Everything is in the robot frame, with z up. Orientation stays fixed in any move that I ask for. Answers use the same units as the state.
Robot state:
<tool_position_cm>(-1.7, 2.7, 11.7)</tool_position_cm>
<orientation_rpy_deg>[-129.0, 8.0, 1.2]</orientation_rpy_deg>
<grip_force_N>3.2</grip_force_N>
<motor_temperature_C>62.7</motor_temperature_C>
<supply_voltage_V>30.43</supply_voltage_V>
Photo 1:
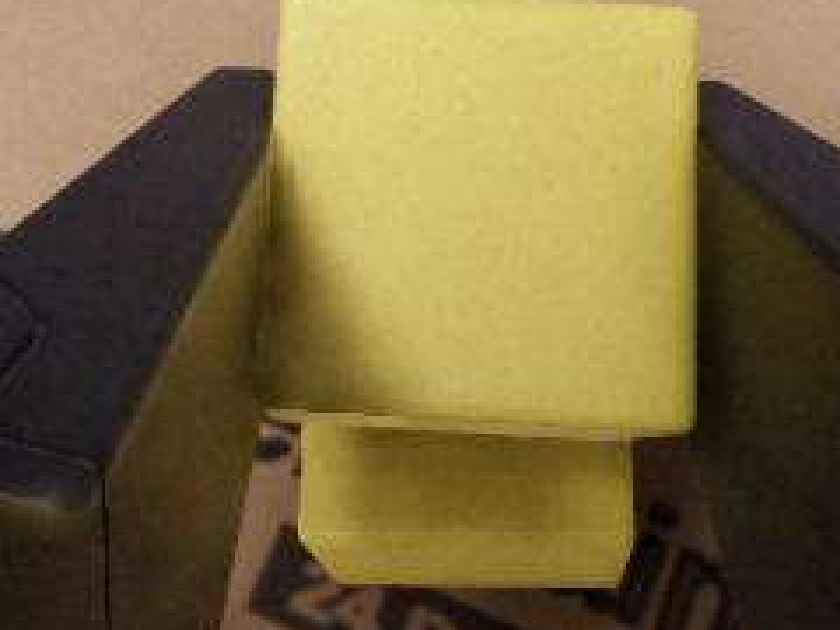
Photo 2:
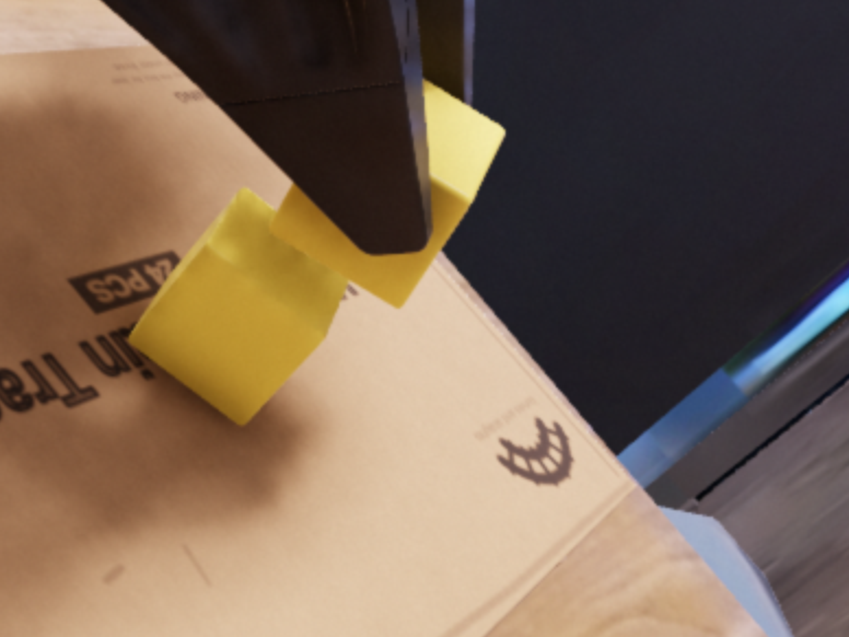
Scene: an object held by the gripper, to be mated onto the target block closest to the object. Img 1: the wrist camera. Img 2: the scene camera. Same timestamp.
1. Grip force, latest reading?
3.2 N
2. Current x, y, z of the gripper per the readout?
(-1.7, 2.7, 11.7)
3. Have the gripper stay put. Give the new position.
(-1.7, 2.7, 11.7)
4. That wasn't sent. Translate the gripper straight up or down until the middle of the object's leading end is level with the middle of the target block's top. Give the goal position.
(-1.7, 2.7, 10.5)
